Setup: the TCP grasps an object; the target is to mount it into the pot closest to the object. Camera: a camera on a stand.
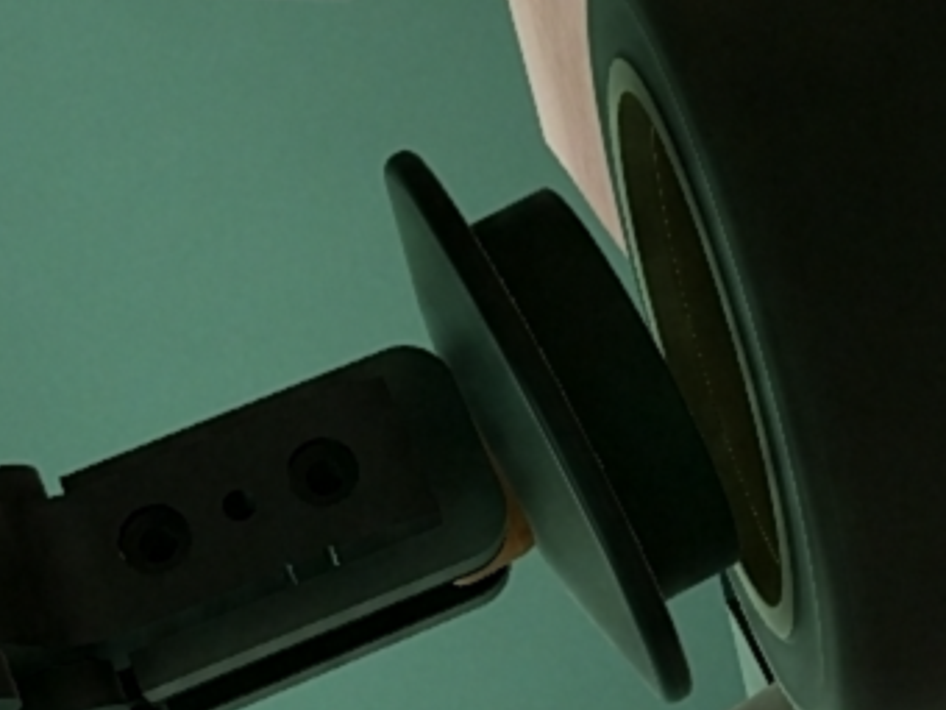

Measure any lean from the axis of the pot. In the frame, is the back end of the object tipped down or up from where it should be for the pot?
down
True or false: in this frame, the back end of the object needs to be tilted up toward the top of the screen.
True
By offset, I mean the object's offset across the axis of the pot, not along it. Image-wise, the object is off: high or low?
Low
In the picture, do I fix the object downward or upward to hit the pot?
Fix it upward in the picture.
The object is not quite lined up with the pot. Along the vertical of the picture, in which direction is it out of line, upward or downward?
Downward
